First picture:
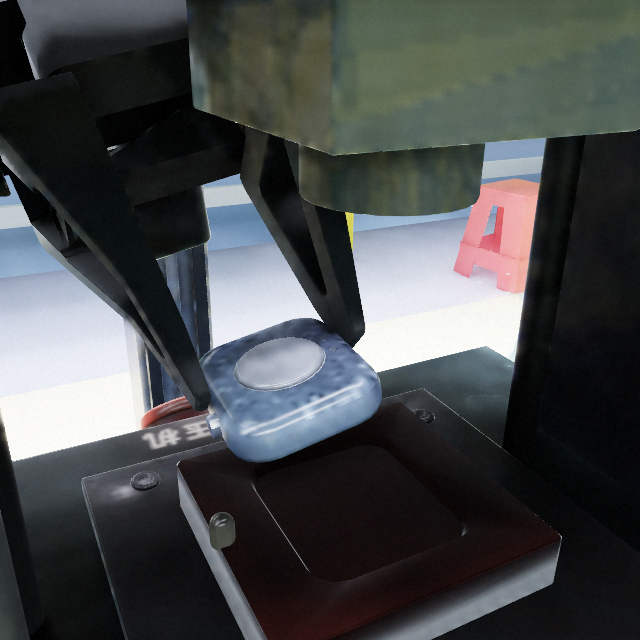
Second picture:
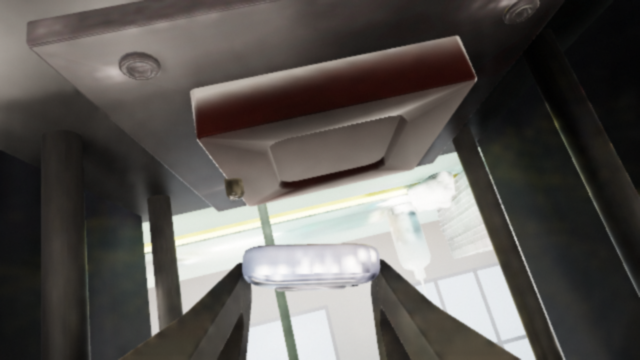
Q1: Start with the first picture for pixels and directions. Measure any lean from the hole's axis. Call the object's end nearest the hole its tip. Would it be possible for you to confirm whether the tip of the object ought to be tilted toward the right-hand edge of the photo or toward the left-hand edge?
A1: It ought to be tilted toward the left-hand edge.

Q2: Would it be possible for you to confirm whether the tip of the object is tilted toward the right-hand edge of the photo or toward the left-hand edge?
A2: It is tilted toward the right-hand edge.

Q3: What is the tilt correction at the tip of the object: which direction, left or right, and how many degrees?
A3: Left, 10°

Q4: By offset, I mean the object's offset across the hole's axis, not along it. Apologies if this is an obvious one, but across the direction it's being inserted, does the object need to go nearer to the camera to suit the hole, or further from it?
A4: further

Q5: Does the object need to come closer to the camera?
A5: No.

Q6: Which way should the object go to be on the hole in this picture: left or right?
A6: right

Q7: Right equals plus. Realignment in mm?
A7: 18.3 mm

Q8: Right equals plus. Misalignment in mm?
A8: -18.3 mm

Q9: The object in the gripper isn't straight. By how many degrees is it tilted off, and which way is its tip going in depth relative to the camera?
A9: 6°, tip away from the camera

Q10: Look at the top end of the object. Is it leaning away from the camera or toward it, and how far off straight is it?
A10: Toward the camera, 6 degrees
